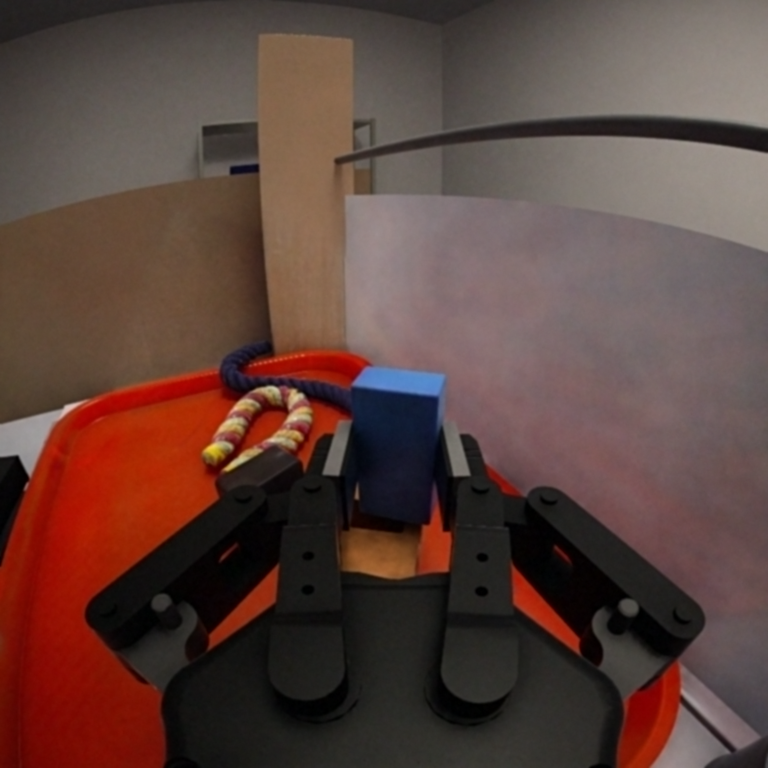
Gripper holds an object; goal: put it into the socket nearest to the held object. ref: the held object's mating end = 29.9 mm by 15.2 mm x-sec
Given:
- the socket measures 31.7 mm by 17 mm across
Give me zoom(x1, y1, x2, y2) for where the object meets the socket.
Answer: zoom(240, 320, 480, 560)
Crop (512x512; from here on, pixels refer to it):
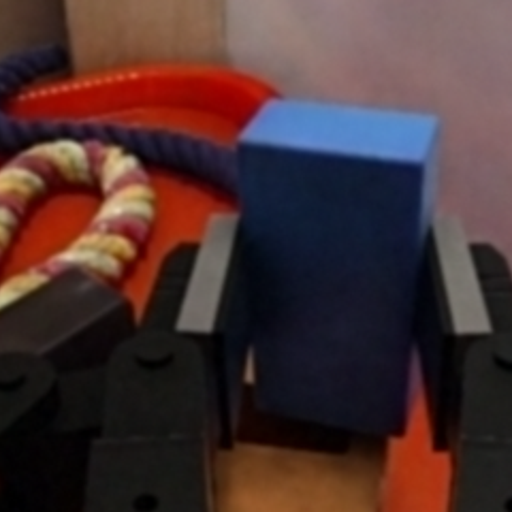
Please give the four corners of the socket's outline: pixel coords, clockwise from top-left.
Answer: (209,377), (359,394), (348,455), (188,435)
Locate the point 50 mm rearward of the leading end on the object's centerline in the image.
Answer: (337,182)
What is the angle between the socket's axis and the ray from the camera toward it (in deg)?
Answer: 44 degrees
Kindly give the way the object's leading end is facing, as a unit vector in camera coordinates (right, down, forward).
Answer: [0.03, 0.88, 0.47]
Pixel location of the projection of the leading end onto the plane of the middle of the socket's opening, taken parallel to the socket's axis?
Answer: (338,417)
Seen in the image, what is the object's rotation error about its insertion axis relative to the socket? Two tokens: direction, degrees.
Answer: clockwise 8
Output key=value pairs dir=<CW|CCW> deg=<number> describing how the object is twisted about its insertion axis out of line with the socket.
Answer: dir=CW deg=8
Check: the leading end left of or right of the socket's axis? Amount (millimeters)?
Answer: right, 12.6 mm
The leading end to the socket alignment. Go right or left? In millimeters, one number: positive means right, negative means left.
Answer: -12.6
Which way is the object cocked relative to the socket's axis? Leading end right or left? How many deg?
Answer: right, 1 degree
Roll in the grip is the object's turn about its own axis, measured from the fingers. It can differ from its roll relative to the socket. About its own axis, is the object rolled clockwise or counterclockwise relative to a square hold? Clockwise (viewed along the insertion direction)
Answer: clockwise
